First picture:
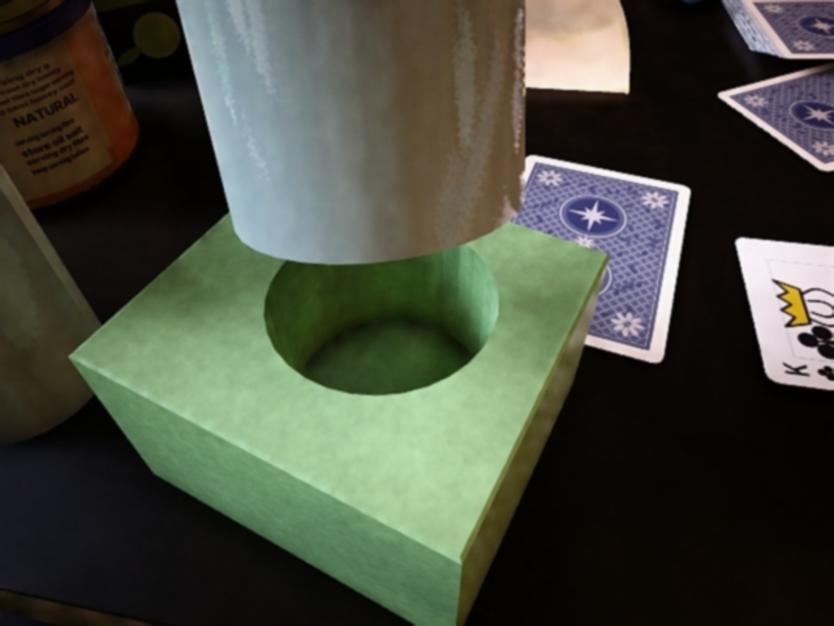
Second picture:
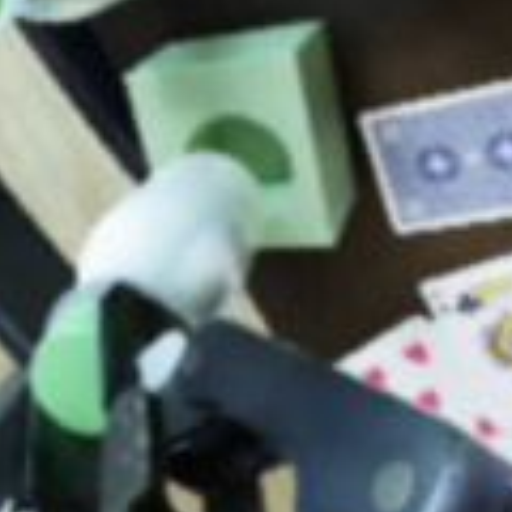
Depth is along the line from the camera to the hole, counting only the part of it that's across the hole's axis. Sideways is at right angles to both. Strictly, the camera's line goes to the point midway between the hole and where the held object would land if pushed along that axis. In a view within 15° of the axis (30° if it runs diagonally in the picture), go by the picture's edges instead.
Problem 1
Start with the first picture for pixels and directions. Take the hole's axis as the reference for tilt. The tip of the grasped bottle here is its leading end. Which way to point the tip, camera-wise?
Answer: Away from the camera.
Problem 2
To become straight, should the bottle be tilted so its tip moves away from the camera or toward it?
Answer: It should be tilted so its tip moves away from the camera.
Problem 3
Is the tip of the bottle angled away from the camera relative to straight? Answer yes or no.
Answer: no
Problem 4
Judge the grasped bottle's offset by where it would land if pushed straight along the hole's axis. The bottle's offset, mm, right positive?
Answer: 1.3 mm
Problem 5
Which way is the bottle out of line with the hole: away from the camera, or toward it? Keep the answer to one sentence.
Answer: It is out of line toward the camera.
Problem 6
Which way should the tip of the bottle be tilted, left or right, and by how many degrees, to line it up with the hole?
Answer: Left, 2 degrees
